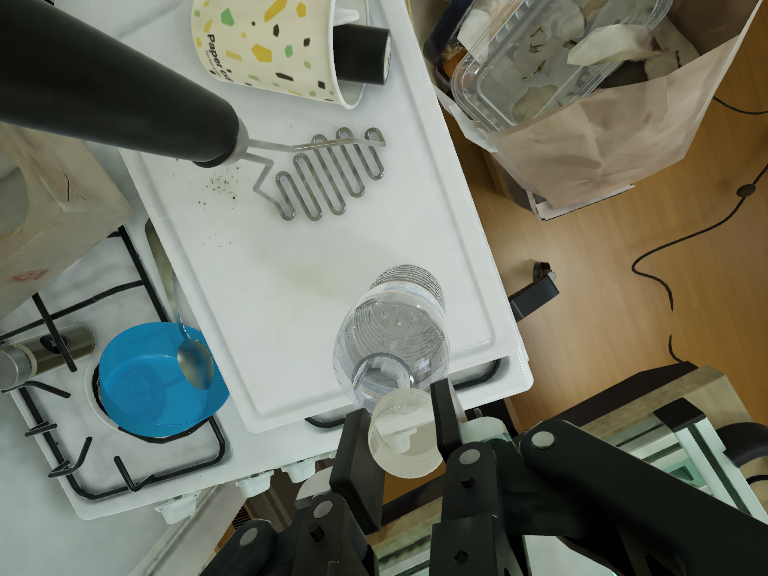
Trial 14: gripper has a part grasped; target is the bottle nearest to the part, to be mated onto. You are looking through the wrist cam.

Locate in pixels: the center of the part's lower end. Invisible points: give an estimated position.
(409, 423)

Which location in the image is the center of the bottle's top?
(379, 393)

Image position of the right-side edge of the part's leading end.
(446, 432)

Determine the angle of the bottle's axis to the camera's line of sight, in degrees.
27

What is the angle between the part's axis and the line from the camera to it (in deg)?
27

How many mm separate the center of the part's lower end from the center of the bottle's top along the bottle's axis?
20.4 mm

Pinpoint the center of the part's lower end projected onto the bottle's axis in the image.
(371, 418)

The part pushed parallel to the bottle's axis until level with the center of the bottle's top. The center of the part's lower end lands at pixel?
(411, 398)

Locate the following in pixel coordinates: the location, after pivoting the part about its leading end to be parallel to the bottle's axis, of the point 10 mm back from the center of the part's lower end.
(407, 439)

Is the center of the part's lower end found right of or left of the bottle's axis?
right

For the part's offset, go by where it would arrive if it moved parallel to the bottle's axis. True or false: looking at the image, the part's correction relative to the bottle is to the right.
False

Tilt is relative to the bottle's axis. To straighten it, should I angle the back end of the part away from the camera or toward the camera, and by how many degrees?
Away from the camera, 4 degrees

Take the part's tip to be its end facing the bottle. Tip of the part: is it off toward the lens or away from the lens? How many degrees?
Away from the lens, 4°
